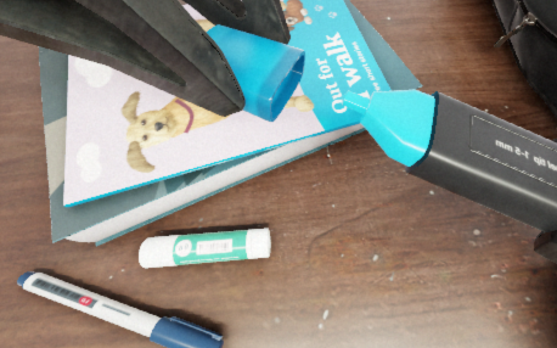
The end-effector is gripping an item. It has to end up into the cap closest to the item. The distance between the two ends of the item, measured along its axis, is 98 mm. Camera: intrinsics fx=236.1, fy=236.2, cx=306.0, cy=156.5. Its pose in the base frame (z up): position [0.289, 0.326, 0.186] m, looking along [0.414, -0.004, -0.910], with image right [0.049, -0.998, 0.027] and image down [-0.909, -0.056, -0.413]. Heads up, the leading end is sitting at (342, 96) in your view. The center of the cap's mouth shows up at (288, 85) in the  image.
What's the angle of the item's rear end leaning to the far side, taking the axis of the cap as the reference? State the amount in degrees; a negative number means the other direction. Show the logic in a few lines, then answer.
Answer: If it were straight, the item would be seen about 85° from end-on
It's seen about 90° from end-on
Its rear end leans 90 - 85 = 5° to the far side, so its leading end points to the near side
Answer: +5

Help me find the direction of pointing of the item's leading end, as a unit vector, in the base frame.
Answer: [0.34, 0.93, 0.11]

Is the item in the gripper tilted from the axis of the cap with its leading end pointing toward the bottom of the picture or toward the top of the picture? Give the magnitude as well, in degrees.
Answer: up, 3°

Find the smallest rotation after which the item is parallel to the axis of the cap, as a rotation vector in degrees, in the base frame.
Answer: [-5, 2, -1]

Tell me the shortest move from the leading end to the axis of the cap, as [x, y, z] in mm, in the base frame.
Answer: [0.2, 0.0, -4.4]

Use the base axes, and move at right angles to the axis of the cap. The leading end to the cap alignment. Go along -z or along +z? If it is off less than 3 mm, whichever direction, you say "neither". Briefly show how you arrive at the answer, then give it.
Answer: Move toward the bottom of the picture ≈ 2.6 mm, along [-0.73, 0.28, -0.62]
Move to the far side ≈ 3.6 mm, along [0.59, -0.20, -0.78]
z: 2.6 × -0.62 + 3.6 × -0.78 = -4.4 mm
Answer: -z

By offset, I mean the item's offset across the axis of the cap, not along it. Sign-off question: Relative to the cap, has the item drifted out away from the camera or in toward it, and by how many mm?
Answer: In toward the camera, 3.6 mm
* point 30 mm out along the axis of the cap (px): (377, 118)
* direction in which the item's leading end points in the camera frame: [-0.91, -0.41, 0.03]
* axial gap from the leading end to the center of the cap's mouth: 17.6 mm
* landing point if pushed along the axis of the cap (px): (288, 76)
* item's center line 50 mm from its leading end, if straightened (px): (515, 159)
